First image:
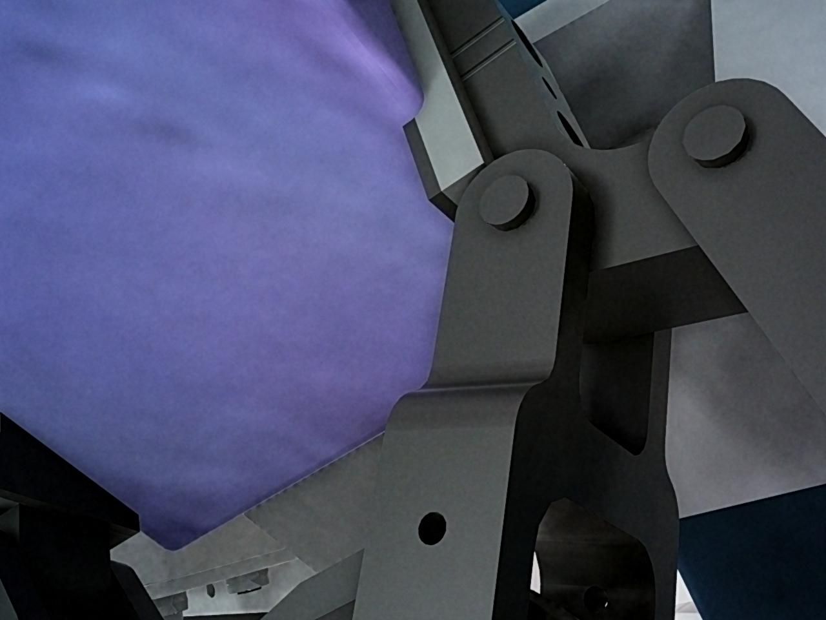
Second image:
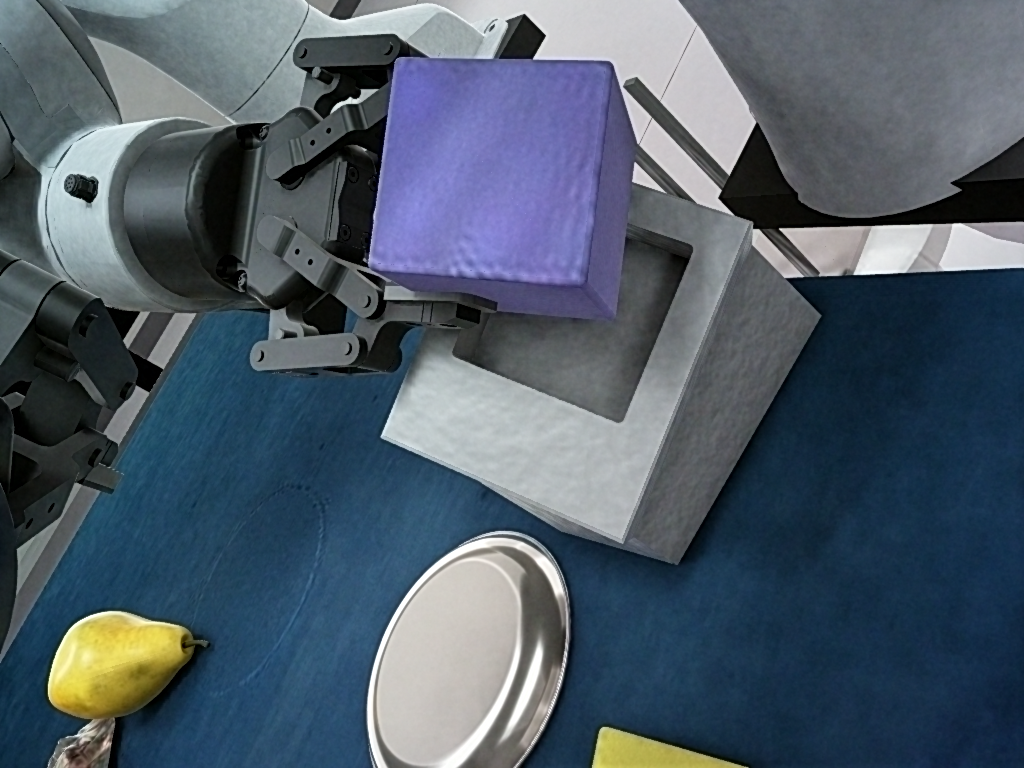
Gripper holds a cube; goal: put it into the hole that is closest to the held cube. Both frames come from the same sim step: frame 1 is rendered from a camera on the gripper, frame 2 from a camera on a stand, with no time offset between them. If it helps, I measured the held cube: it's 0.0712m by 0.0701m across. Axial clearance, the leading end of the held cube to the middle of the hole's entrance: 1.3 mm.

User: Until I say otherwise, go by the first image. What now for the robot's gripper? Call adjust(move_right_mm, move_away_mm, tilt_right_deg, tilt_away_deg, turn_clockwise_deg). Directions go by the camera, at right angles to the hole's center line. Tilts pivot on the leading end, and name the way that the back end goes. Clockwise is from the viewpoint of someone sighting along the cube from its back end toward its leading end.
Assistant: adjust(32.5, 7.4, -1, 0, 15)
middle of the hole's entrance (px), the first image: (509, 155)
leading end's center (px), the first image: (366, 297)
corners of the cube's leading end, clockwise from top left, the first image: (230, 284), (523, 85), (594, 318), (169, 562)
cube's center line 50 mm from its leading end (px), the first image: (138, 55)
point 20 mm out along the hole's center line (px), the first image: (437, 62)
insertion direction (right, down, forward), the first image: [0.60, 0.64, 0.48]
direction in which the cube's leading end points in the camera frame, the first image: [0.59, 0.65, 0.48]
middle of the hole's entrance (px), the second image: (569, 302)
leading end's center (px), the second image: (535, 224)
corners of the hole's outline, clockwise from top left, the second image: (518, 185), (695, 246), (622, 425), (450, 355)
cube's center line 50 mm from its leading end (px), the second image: (504, 187)
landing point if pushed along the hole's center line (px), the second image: (536, 224)
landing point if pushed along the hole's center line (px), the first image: (371, 302)
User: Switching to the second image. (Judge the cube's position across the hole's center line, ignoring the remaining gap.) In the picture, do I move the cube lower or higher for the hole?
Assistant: Move it lower in the picture.
